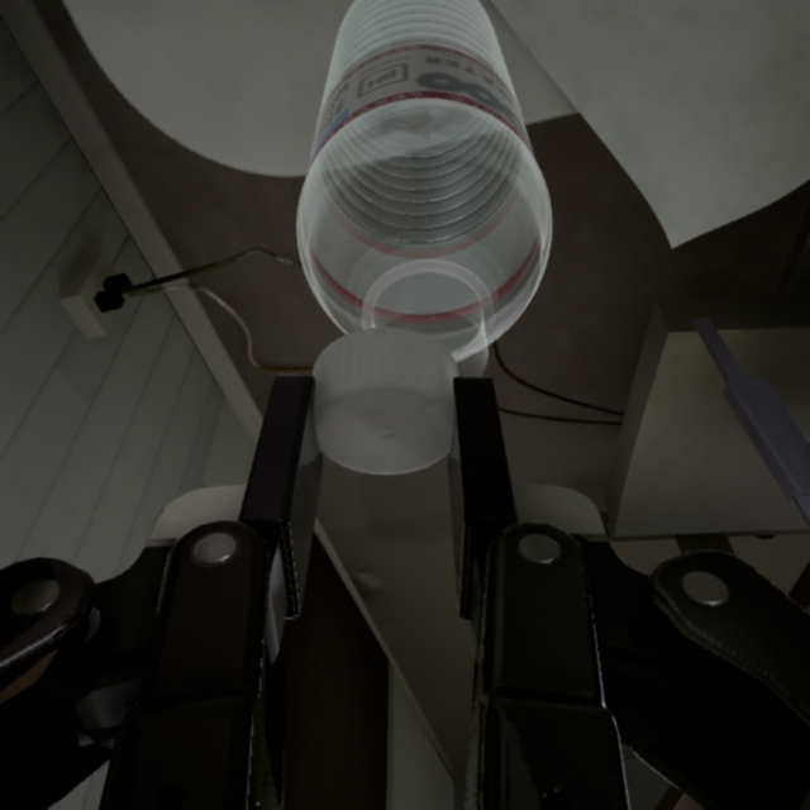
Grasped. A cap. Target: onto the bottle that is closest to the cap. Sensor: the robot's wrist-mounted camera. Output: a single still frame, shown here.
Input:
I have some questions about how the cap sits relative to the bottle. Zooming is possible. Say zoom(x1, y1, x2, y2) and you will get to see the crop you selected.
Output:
zoom(140, 150, 530, 540)
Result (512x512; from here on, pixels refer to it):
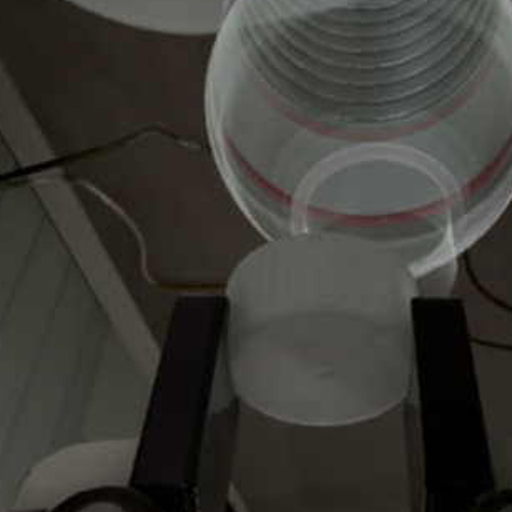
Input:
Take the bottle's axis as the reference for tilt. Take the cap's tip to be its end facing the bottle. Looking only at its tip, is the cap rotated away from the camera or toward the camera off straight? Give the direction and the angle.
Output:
Toward the camera, 7°
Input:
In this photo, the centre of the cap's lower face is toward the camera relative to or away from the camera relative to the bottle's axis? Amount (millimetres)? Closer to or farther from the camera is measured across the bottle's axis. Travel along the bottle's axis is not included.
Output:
toward, 4 mm
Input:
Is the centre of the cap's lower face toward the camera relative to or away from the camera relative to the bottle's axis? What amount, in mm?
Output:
toward, 4 mm
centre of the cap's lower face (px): (322, 302)
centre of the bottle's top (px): (377, 222)
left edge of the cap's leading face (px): (226, 303)
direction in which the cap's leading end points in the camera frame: [-0.01, -0.77, 0.64]
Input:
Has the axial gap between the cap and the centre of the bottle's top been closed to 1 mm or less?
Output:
no
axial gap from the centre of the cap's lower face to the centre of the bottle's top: 24 mm
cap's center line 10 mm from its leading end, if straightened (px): (321, 351)
